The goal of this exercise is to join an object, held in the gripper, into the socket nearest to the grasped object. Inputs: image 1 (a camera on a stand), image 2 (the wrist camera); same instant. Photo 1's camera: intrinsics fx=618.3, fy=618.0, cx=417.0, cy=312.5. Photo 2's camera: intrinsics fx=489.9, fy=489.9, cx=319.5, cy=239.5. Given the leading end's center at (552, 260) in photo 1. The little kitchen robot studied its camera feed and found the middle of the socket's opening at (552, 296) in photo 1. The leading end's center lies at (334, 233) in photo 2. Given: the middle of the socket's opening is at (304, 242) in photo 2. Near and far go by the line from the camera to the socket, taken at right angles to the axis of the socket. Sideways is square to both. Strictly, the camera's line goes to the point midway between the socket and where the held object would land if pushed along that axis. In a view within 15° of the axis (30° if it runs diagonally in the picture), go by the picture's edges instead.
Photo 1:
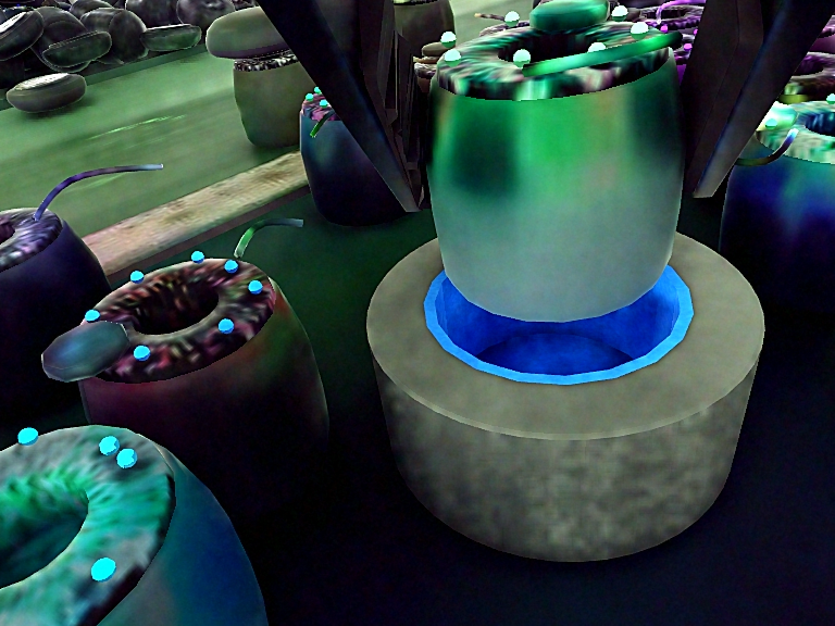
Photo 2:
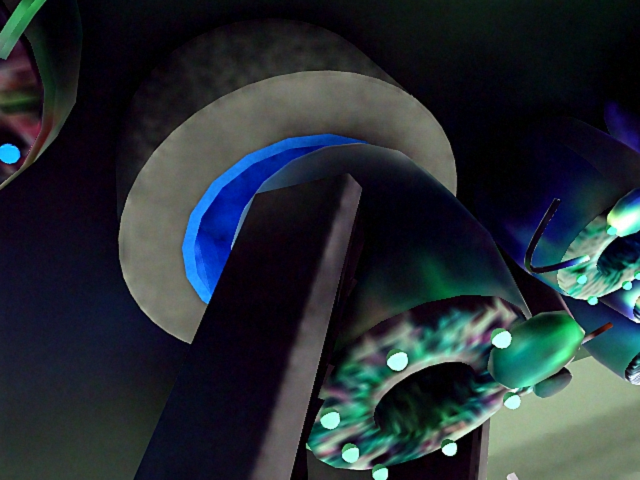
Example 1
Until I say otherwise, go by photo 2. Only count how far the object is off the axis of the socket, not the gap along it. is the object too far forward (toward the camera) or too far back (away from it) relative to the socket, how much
too far forward, 2.2 mm
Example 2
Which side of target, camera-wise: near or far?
Near.
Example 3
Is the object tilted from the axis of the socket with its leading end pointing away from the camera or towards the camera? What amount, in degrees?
away, 1 degree
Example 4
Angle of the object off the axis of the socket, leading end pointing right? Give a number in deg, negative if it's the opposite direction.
1
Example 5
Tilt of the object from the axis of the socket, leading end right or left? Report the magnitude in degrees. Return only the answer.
right, 1 degree
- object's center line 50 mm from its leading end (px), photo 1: (547, 28)
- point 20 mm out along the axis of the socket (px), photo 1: (552, 216)
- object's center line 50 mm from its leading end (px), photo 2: (435, 417)
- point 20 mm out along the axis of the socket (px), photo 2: (331, 298)
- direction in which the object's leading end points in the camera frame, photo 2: [-0.30, -0.60, 0.74]
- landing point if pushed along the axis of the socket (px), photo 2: (328, 222)
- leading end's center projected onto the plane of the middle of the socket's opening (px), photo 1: (552, 277)
